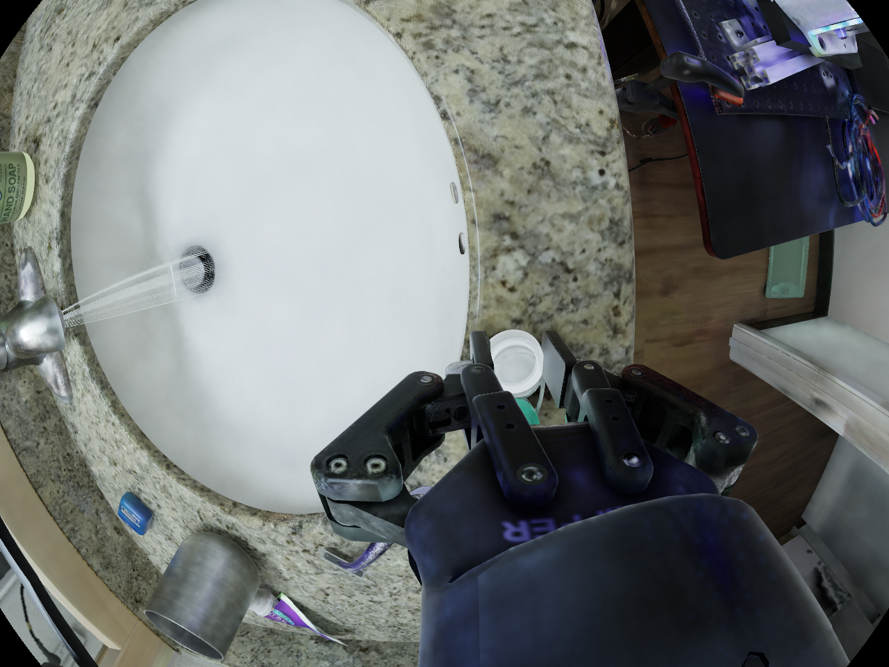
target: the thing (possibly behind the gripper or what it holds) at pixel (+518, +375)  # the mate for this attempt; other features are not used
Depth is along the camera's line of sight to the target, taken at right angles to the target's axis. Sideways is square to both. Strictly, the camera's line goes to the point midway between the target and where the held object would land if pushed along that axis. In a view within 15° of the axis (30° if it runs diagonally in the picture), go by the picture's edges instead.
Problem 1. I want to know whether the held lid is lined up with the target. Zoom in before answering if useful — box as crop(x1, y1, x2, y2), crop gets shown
crop(430, 250, 570, 390)
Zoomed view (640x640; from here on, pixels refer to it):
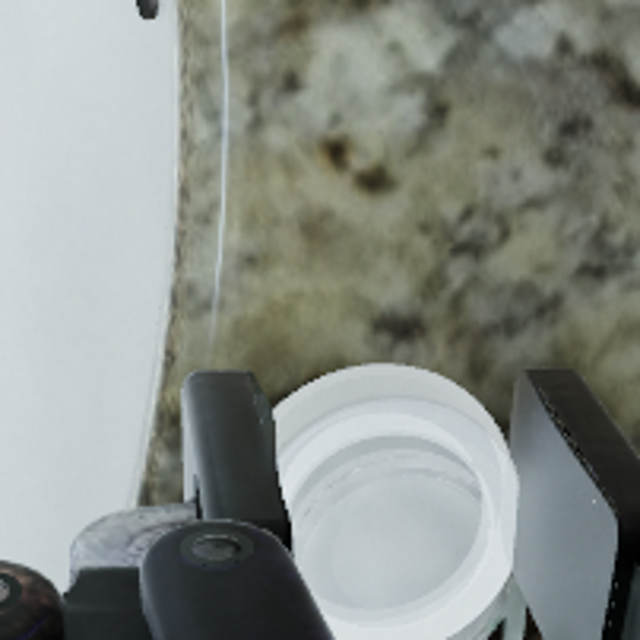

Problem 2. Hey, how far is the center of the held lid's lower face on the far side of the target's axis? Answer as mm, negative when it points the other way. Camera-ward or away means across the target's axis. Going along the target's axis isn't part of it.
-13.2

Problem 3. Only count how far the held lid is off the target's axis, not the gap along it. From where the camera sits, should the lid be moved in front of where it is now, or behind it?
behind

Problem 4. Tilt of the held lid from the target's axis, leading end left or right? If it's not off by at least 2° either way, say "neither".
neither
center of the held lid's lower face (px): [373, 501]
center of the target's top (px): [403, 575]
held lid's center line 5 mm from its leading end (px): [381, 519]
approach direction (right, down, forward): [0.00, -0.31, 0.95]
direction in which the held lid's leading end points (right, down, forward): [0.00, -0.32, 0.95]
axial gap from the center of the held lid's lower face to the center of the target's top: 6.5 mm
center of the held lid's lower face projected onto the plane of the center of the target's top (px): [364, 479]
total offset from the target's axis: 13.2 mm
